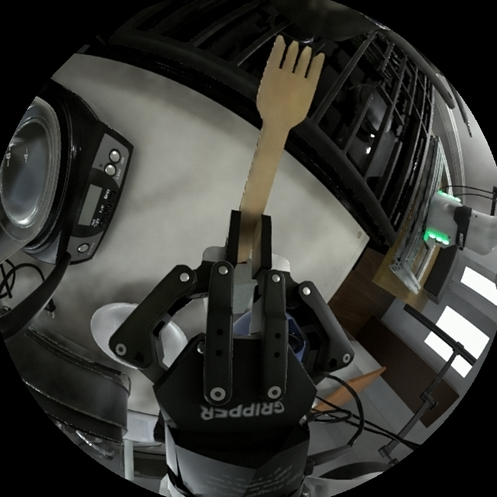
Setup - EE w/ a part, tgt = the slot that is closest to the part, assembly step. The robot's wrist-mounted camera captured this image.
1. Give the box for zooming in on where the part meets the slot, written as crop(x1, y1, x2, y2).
crop(180, 180, 280, 280)
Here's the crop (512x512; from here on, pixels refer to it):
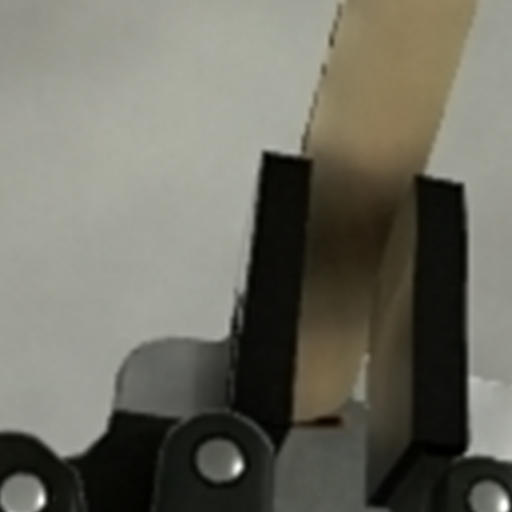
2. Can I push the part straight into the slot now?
Not yet. Turn the part 3° counterclockwise, as seen from its tail end. Then guide it straight in.
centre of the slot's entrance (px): [291, 421]
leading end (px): [291, 418]
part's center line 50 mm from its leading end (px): [361, 172]
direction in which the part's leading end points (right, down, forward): [-0.23, 0.69, 0.68]
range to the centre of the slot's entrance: 15.5 cm
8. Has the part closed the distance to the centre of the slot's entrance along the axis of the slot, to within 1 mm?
yes
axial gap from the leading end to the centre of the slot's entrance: 0.7 mm
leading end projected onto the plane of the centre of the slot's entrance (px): [291, 420]
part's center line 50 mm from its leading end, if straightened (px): [367, 170]
